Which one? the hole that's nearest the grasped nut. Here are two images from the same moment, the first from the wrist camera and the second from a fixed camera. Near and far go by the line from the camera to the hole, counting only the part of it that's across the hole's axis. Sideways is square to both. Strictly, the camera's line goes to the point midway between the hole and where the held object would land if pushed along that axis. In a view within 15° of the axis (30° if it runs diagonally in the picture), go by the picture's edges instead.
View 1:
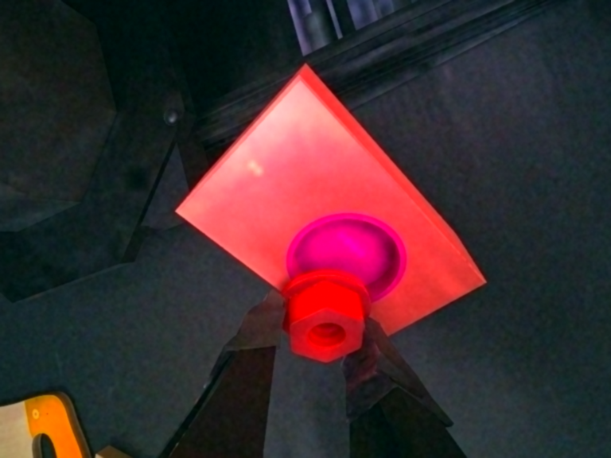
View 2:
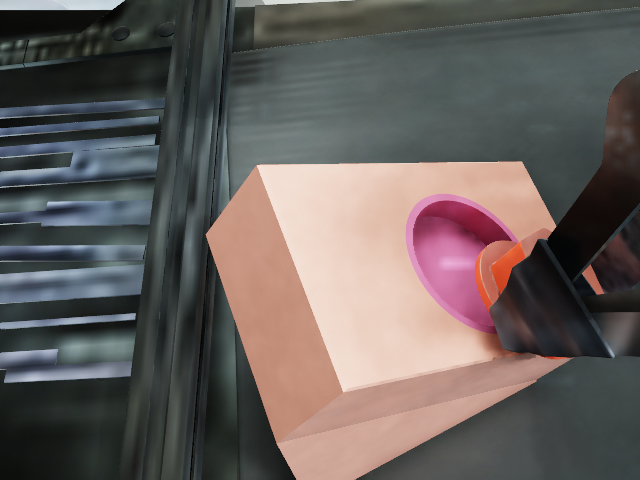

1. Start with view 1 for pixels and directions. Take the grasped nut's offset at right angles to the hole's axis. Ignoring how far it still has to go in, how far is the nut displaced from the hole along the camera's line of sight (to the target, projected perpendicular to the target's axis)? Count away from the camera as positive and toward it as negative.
+14.1 mm

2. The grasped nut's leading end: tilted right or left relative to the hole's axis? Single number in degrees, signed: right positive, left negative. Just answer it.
-5.8
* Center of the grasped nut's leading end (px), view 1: (322, 306)
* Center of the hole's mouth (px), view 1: (345, 265)
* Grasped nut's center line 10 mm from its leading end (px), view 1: (325, 328)
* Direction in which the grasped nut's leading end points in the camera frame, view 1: [-0.05, -0.52, 0.85]
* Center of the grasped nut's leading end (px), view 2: (527, 301)
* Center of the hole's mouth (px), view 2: (473, 261)
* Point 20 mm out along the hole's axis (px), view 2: (522, 221)
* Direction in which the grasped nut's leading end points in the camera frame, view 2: [-0.50, 0.58, 0.64]
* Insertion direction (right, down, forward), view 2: [-0.48, 0.51, 0.72]
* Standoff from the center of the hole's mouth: 6.1 mm
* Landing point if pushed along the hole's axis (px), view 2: (511, 311)
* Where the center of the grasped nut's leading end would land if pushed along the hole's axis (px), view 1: (323, 294)
